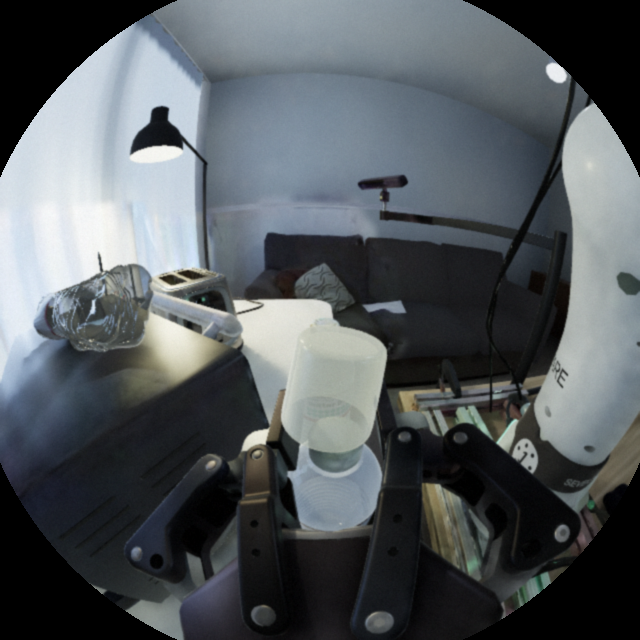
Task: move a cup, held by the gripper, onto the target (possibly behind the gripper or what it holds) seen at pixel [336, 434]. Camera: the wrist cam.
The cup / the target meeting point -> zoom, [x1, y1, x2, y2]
[260, 300, 460, 500]
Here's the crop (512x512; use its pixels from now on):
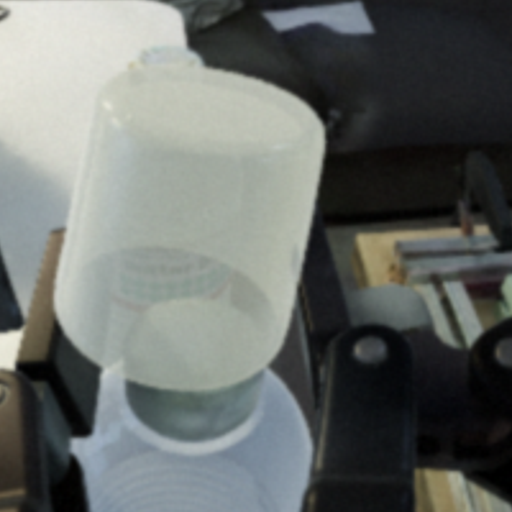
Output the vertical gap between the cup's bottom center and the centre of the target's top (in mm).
13.0 mm
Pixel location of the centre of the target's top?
(195, 343)
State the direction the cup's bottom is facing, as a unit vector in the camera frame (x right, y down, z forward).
[-0.15, 0.95, 0.27]
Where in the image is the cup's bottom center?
(171, 307)
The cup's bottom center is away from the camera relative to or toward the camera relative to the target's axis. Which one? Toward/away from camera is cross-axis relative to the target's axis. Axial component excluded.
Toward
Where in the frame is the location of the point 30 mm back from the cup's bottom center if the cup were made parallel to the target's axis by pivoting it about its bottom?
(175, 163)
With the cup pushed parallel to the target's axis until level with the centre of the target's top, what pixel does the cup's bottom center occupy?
(169, 354)
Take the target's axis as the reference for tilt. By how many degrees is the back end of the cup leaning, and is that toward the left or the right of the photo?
8°, toward the right.
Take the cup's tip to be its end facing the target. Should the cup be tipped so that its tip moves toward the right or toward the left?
Its tip should move toward the right.
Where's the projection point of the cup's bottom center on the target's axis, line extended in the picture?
(199, 297)
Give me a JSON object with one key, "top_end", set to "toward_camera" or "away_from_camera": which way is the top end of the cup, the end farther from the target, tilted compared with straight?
{"top_end": "away_from_camera"}
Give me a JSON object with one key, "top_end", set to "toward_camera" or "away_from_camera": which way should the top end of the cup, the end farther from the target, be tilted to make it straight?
{"top_end": "toward_camera"}
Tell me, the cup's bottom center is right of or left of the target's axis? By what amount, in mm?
Left, 4.7 mm
